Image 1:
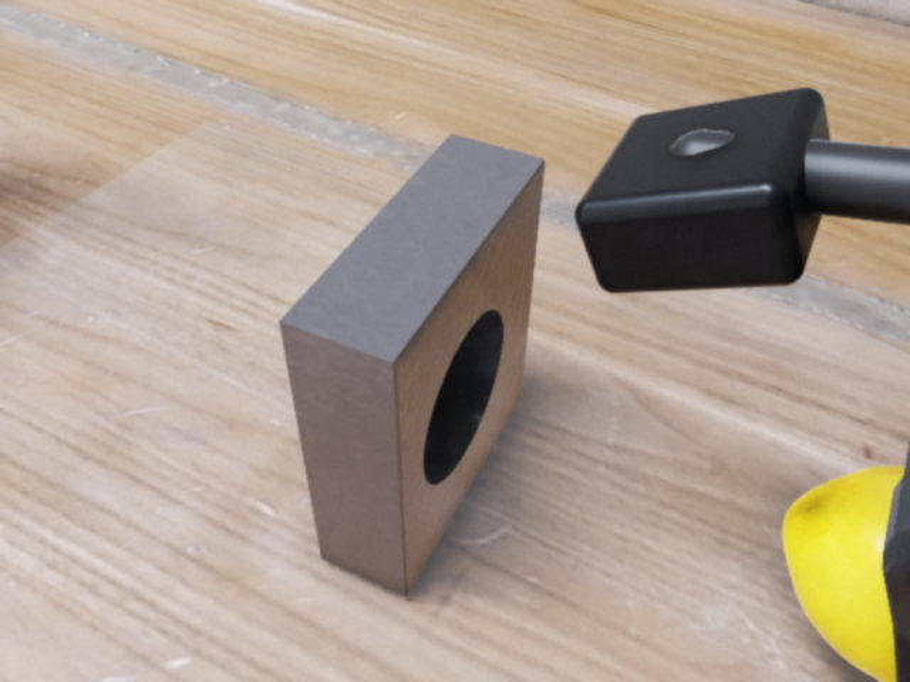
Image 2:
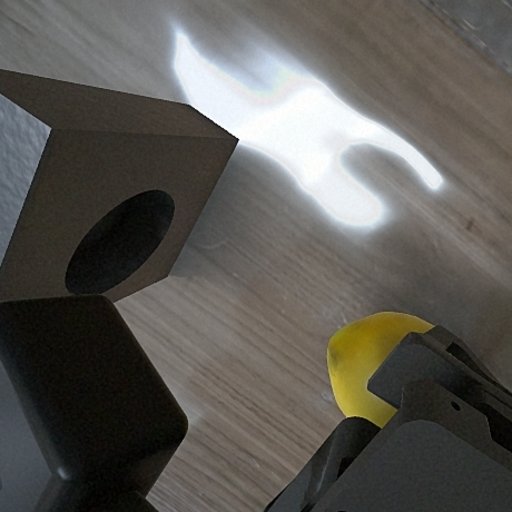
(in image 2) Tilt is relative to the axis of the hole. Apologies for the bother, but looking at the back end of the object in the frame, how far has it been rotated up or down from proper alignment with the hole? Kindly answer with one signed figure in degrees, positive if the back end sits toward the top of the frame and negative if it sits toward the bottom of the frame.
+5.5°
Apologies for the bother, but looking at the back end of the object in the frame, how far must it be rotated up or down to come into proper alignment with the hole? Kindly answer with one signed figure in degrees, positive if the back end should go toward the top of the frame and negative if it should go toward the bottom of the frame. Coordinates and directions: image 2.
-5.5°
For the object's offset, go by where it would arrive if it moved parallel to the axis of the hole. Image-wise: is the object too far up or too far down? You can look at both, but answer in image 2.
Too far up
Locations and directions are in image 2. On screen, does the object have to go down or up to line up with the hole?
Down
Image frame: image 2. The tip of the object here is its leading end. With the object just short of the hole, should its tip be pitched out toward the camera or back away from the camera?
Back away from the camera
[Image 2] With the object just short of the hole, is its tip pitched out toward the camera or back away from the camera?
Out toward the camera
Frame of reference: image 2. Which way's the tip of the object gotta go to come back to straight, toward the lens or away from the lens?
Away
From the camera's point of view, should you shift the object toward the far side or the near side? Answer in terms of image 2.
The near side
